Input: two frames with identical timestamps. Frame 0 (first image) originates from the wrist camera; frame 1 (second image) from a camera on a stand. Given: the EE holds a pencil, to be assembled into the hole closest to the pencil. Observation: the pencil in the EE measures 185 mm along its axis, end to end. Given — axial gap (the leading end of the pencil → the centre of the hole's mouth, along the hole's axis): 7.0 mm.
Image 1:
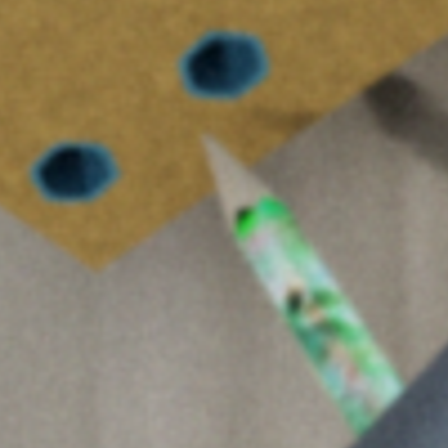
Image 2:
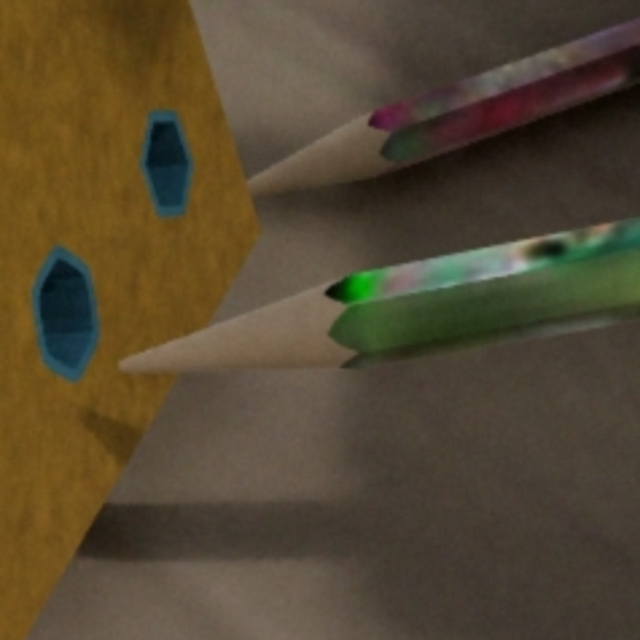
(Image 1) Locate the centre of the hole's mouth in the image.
(224, 66)
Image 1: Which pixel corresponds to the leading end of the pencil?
(206, 136)
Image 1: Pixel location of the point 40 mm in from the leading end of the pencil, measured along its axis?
(334, 341)
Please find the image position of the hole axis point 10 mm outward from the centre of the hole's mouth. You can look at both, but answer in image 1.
(237, 120)
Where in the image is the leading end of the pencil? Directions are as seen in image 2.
(120, 366)
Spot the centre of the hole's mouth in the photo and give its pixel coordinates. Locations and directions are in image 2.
(66, 314)
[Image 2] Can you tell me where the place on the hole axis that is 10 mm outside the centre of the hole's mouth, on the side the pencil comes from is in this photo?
(170, 306)
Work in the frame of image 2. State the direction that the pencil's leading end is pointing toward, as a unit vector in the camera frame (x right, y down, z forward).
[-0.91, 0.16, 0.39]
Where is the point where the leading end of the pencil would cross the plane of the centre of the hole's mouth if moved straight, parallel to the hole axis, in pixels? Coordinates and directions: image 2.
(47, 370)
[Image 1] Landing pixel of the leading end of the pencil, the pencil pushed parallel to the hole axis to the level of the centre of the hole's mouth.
(197, 98)
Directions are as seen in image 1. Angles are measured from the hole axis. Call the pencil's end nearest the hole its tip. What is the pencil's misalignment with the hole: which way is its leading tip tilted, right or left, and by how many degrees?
Left, 12 degrees
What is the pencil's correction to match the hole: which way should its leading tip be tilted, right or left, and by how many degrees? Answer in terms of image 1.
Right, 12 degrees
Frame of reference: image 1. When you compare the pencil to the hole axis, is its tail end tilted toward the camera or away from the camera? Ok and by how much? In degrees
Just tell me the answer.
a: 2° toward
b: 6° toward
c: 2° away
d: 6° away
b
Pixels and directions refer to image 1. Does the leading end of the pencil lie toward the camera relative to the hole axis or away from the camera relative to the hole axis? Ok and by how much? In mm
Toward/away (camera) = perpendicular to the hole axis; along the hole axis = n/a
away, 4.4 mm
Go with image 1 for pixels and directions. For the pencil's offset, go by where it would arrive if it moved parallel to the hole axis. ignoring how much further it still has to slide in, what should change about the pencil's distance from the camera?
make it closer
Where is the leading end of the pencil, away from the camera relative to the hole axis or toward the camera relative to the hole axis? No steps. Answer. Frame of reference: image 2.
toward
